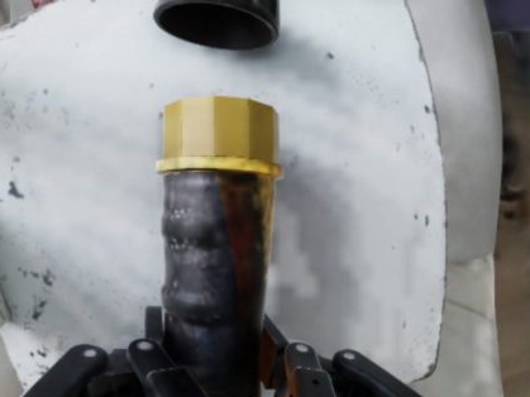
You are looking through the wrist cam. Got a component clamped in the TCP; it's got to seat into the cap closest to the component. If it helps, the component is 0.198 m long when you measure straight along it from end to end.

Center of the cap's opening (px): (215, 28)
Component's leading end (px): (220, 112)
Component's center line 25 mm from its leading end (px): (220, 172)
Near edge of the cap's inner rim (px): (217, 4)
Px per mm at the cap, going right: 2.4
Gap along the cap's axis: 0.038 m
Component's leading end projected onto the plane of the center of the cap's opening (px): (233, 29)
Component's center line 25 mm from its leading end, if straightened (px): (210, 171)
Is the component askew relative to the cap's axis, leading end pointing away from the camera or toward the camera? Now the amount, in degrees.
5 deg away
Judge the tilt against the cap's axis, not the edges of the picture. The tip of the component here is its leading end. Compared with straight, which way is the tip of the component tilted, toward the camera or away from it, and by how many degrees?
Away from the camera, 5°
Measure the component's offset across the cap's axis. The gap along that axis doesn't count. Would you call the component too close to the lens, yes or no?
Yes
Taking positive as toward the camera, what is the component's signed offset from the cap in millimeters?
+3 mm
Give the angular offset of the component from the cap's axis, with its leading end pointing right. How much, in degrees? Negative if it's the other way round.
-9
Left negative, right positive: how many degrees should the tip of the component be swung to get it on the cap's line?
9°
